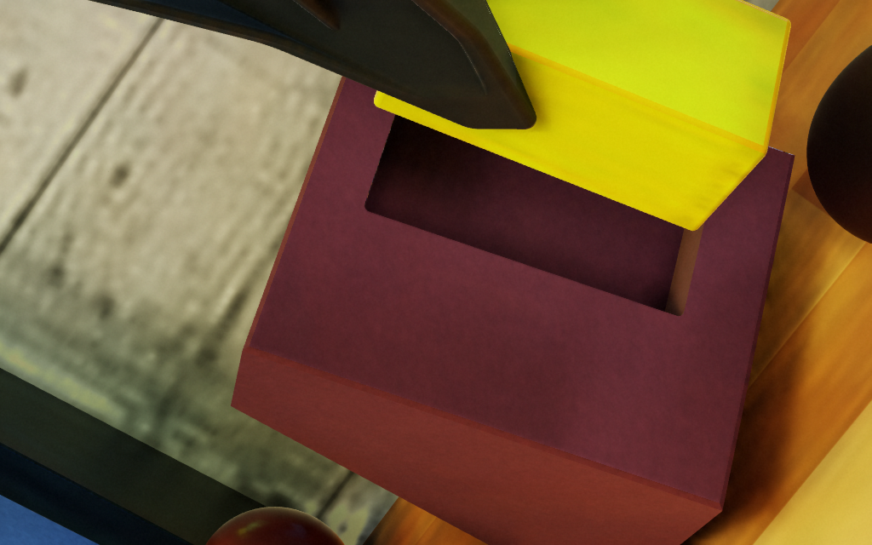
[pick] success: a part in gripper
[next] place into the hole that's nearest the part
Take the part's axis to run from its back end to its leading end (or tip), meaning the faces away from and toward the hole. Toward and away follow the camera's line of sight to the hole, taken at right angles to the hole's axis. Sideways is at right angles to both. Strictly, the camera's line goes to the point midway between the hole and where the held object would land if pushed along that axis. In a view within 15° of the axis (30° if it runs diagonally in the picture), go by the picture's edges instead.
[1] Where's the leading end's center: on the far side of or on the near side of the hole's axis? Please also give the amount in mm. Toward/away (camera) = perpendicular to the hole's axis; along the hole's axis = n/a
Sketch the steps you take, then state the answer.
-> Leading end at (553, 106), hole at (544, 190)
Gap along the axis ≈ 33.3 mm
Pushed straight in, it lands at (510, 192)
Its miss has a component of 16.7 px to the near side
Scale that way ≈ 4.49 px/mm
Offset = 16.7 / 4.49 = 3.7 mm
=> 3.7 mm to the near side
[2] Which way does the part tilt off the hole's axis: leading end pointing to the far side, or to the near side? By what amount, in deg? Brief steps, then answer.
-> Leading end at (553, 106)
20 mm back along its center line: (594, 43)
If it were straight, that would be at (583, 45)
The difference has a component of 7.6 px to the far side
At about 5.04 px/mm, that's 7.6 / 5.04 = 1.5 mm
Its back end leans asin(1.5 / 20) = 4° that way, so its leading end points to the near side
=> 4° to the near side
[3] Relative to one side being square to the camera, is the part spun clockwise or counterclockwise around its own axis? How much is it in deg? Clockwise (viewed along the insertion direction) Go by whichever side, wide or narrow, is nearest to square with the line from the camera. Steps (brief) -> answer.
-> Across its leading end, its midline runs from (393, 42) to (709, 168)
Square to the camera, that would run from (409, 12) to (697, 200)
So it's rolled about 14° counterclockwise
=> 14° counterclockwise
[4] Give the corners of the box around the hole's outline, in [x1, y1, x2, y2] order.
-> [362, 68, 715, 317]
